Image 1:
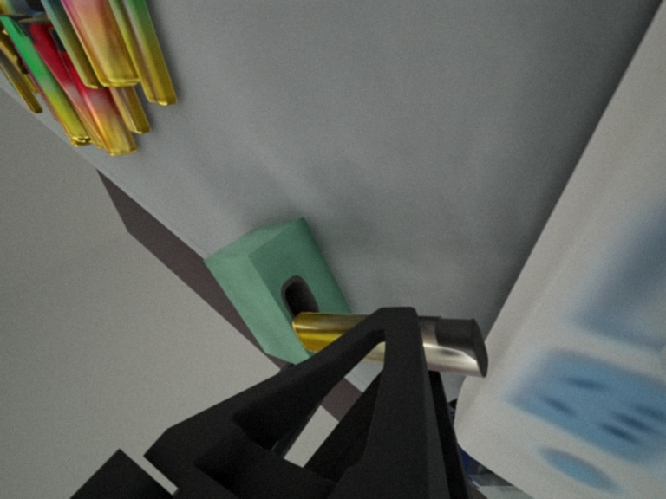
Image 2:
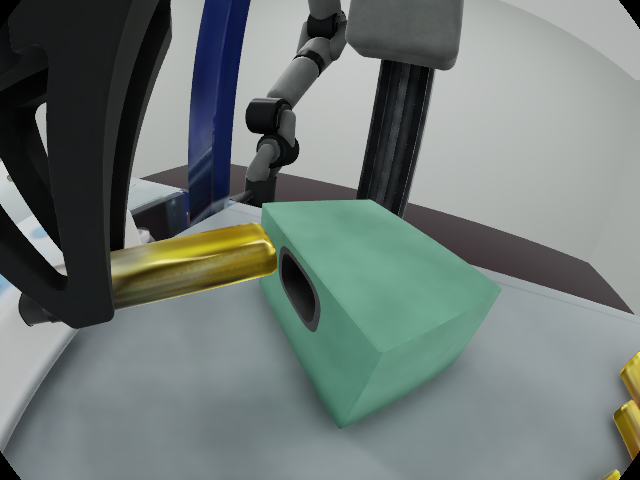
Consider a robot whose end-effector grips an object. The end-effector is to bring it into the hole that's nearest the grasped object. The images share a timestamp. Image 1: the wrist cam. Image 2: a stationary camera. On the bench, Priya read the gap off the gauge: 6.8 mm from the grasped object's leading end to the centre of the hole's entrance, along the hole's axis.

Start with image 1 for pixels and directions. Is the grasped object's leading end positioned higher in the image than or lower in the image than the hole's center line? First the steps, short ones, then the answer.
Leading end at [303, 331], hole at [301, 303]
Gap along the axis ≈ 6.8 mm
Pushed straight in, it lands at [295, 329]
Its miss has a component of 27.1 px down in the image
Scale that way ≈ 1.97 px/mm
Offset = 27.1 / 1.97 = 13.8 mm
So: Lower

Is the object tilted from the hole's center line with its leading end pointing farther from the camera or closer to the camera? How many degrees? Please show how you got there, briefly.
Leading end at [303, 331]
50 mm back along its center line: [392, 339]
If it were straight, that would be at [387, 351]
The difference has a component of 4.6 px farther from the camera
At about 1.49 px/mm, that's 4.6 / 1.49 = 3.1 mm
Its back end leans asin(3.1 / 50) = 4° that way, so its leading end points closer to the camera
So: 4° closer

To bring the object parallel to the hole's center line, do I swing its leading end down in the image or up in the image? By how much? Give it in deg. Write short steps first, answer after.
Leading end at [303, 331]
50 mm back along its center line: [392, 339]
If it were straight, that would be at [387, 351]
The difference has a component of 12.3 px up in the image
At about 2.77 px/mm, that's 12.3 / 2.77 = 4.4 mm
Its back end leans asin(4.4 / 50) = 5° that way, so its leading end points down in the image
So: 5° up
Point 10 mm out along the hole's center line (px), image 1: [313, 304]
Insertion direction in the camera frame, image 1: [-0.70, 0.06, 0.71]
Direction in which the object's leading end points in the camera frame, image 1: [-0.75, 0.13, 0.64]
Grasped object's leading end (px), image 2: [268, 245]
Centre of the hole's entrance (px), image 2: [296, 286]
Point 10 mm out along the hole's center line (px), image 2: [265, 292]
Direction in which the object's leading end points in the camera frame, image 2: [0.88, -0.20, 0.43]
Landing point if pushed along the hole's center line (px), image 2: [288, 242]
